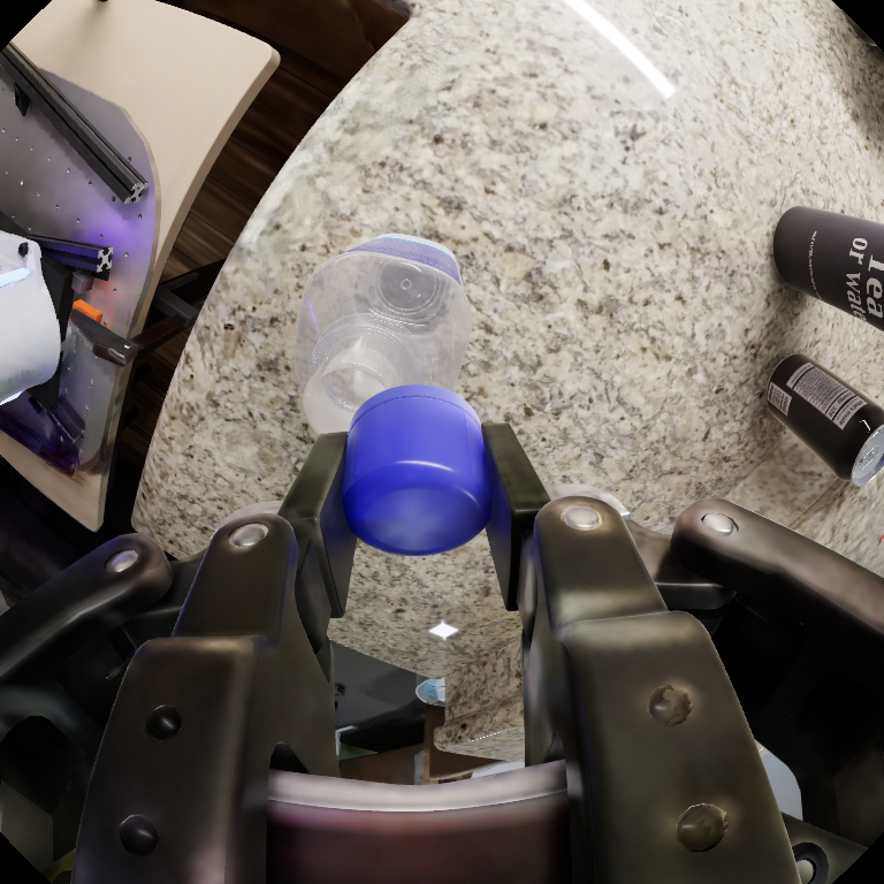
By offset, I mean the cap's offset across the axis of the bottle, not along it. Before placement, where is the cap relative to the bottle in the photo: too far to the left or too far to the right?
It's too far to the right.
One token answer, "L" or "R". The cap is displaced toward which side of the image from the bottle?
R
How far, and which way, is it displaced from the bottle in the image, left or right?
17.0 mm right
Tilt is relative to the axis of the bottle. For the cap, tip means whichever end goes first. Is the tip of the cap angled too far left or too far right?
Too far left
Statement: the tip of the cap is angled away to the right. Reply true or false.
false
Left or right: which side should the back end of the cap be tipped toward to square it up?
Left
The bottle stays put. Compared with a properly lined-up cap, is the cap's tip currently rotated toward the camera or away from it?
The tip is rotated 9° toward the camera.
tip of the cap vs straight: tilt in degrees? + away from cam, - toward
-9°
